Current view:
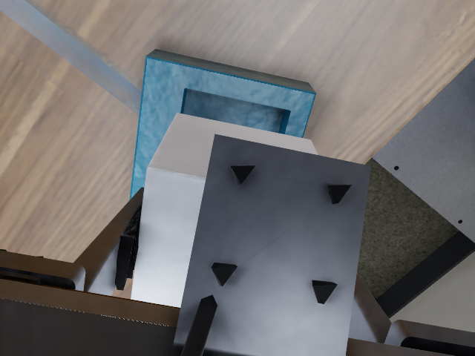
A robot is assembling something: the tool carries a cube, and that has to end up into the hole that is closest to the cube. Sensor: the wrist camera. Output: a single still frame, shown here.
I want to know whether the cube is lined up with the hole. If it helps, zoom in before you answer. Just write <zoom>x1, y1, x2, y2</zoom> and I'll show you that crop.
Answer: <zoom>130, 0, 420, 290</zoom>
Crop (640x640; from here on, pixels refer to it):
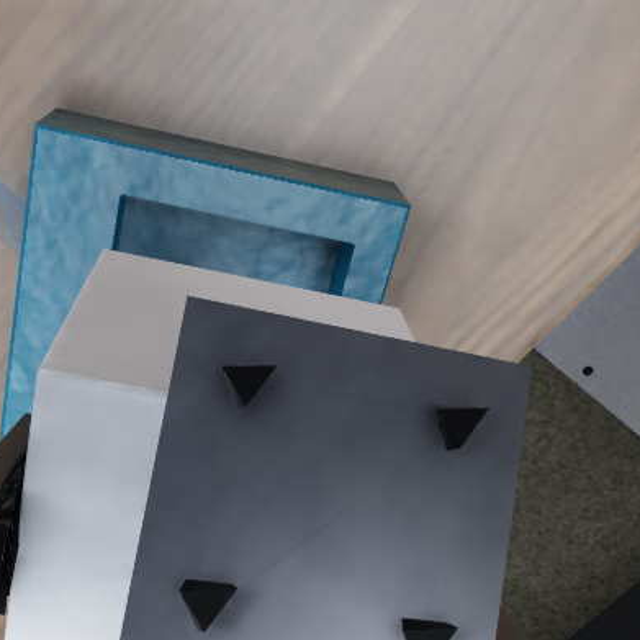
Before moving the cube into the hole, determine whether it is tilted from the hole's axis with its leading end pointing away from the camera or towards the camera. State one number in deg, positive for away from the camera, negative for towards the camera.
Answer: 0
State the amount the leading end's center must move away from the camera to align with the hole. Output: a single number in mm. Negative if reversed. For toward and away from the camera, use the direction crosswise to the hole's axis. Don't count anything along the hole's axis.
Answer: 8
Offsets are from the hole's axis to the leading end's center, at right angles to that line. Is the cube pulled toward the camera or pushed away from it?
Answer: pulled
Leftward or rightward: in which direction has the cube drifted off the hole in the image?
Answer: Rightward
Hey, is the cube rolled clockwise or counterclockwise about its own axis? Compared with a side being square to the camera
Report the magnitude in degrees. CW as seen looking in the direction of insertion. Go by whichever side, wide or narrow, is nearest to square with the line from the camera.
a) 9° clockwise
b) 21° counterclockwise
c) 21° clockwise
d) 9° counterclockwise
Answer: a
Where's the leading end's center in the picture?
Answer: (223, 411)
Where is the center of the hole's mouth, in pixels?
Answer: (215, 329)
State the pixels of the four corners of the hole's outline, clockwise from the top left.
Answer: (120, 193), (355, 244), (298, 448), (86, 408)
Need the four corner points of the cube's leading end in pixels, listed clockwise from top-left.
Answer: (102, 247), (401, 307), (327, 552), (65, 505)
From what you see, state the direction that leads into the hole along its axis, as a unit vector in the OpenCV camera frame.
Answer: [0.00, -0.42, 0.91]
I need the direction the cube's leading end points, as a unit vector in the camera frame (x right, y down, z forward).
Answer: [0.01, -0.42, 0.91]
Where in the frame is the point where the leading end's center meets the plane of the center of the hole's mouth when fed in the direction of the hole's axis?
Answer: (227, 304)
